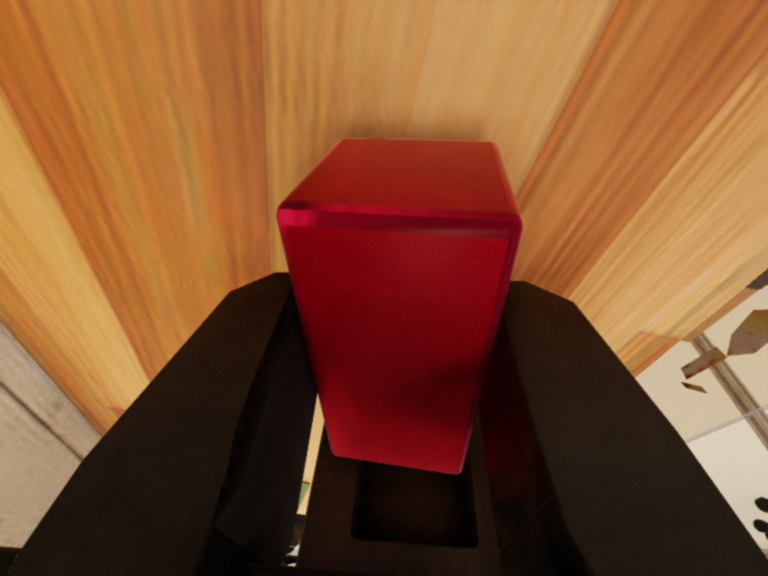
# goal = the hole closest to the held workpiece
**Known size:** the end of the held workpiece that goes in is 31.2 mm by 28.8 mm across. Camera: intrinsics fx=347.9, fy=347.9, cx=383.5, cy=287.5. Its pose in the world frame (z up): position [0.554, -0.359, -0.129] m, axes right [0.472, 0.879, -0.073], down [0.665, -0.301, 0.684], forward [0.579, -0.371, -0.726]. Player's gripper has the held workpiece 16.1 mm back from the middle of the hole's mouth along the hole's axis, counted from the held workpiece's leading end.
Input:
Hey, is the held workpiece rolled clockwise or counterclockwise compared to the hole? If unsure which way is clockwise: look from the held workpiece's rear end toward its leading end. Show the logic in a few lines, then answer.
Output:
Across its leading end, its midline runs from (347,398) to (461,413)
Matched to the hole, that would run from (346,402) to (460,408)
So it's rolled about 5° clockwise
Final answer: clockwise
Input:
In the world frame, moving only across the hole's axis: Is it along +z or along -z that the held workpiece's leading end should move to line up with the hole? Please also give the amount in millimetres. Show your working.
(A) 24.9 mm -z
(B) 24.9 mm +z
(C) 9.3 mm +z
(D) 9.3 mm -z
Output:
Move right ≈ 3.6 mm, along [0.45, 0.89, 0.02]
Move farther from the camera ≈ -9.2 mm, along [0.01, 0.02, -1.00]
z: 3.6 × 0.02 + -9.2 × -1.0 = 9.3 mm
Final answer: C
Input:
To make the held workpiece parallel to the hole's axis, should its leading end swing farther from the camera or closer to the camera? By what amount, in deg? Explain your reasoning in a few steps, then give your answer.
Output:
If it were straight, the held workpiece would be seen about 28° from end-on
It's seen about 33° from end-on
Its rear end leans 33 - 28 = 5° farther from the camera, so its leading end points closer to the camera
Final answer: farther, 5°
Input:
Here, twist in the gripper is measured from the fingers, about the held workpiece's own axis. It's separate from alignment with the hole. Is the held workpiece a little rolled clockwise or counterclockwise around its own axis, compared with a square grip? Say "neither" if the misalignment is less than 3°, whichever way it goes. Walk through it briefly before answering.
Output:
Across its leading end, its midline runs from (347,398) to (461,413)
Square in the fingers, that would run from (346,403) to (460,407)
So it's rolled about 6° clockwise
Final answer: clockwise
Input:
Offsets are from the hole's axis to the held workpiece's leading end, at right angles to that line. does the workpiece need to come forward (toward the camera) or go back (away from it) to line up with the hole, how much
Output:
forward, 9.2 mm
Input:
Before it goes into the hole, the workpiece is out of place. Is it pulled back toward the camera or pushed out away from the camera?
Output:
Pushed out
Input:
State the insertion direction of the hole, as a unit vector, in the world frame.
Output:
[0.89, -0.45, 0.00]
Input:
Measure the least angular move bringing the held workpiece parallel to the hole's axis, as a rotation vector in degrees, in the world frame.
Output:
[2, 4, 0]
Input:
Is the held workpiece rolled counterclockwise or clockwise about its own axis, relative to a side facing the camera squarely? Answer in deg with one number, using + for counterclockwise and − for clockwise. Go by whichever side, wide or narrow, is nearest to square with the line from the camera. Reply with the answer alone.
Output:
-6
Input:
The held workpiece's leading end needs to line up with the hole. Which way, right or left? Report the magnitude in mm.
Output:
right, 3.6 mm
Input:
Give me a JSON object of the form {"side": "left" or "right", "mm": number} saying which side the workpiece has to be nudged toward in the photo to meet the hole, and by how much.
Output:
{"side": "right", "mm": 3.6}
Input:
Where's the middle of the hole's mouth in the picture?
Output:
(414,469)
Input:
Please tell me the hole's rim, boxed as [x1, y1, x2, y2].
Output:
[349, 409, 479, 548]
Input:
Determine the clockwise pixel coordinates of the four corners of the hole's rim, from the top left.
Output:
(364,409), (465,414), (479,548), (349,538)
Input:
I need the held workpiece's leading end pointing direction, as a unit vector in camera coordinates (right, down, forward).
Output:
[0.02, 0.78, 0.62]
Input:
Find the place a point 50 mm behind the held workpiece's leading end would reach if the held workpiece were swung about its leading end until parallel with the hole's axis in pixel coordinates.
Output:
(405,244)
